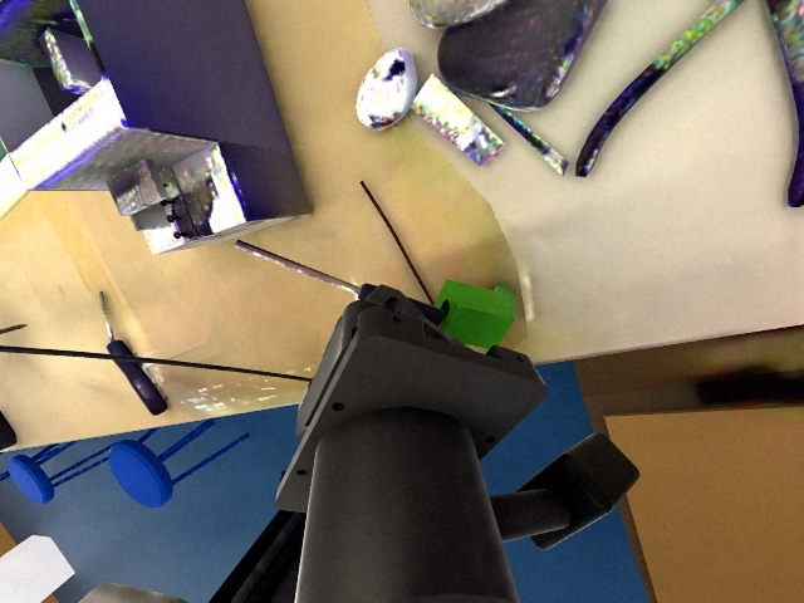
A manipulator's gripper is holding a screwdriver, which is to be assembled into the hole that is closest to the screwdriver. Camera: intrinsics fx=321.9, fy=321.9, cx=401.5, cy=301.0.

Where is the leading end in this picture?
(440,319)
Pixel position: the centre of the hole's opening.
(444,310)
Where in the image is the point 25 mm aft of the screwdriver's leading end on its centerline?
(406,306)
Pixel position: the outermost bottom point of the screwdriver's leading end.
(437,327)
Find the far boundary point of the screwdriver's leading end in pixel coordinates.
(437,318)
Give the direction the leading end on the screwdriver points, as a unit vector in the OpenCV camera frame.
[0.91, 0.33, 0.27]
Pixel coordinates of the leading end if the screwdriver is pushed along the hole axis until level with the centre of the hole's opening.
(442,319)
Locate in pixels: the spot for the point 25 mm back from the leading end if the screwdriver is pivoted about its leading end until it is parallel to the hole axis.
(404,311)
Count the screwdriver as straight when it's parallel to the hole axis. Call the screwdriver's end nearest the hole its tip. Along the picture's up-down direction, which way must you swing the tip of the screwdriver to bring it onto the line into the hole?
Upward
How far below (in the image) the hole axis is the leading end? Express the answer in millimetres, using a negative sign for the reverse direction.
6.2
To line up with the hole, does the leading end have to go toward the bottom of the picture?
No
